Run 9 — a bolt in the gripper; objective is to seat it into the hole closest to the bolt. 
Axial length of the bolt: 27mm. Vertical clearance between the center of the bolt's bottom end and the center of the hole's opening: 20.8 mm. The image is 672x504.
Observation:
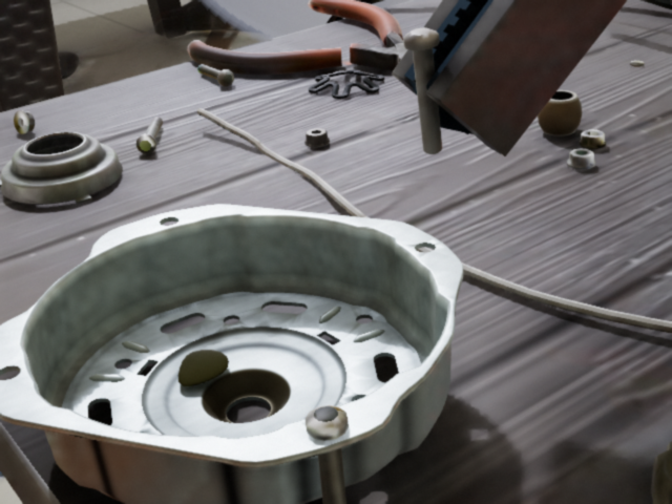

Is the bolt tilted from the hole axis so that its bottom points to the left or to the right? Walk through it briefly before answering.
Bottom at (433, 151)
20 mm back along its center line: (424, 65)
If it were straight, that would be at (430, 63)
The difference has a component of 6.8 px to the left
At about 4.81 px/mm, that's 6.8 / 4.81 = 1.4 mm
Its rear end leans asin(1.4 / 20) = 4° that way, so its bottom points to the right
Answer: right
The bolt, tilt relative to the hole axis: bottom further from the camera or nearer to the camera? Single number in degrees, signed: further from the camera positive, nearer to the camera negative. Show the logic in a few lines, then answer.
Bottom at (433, 151)
20 mm back along its center line: (424, 65)
If it were straight, that would be at (430, 63)
The difference has a component of 2.0 px nearer to the camera
At about 1.5 px/mm, that's 2.0 / 1.5 = 1.3 mm
Its rear end leans asin(1.3 / 20) = 4° that way, so its bottom points further from the camera
Answer: 4
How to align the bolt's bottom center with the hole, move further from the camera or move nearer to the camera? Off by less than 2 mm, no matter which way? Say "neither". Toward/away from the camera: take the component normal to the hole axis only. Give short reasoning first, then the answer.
Bottom at (433, 151), hole at (425, 247)
Gap along the axis ≈ 20.8 mm
Pushed straight in, it lands at (435, 235)
Its miss has a component of 11.7 px further from the camera
Scale that way ≈ 2.08 px/mm
Offset = 11.7 / 2.08 = 5.6 mm
Answer: nearer
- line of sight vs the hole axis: 61°
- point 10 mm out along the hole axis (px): (423, 207)
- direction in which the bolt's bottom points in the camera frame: [0.15, 0.84, 0.53]
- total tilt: 6°
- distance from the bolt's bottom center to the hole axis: 6.1 mm
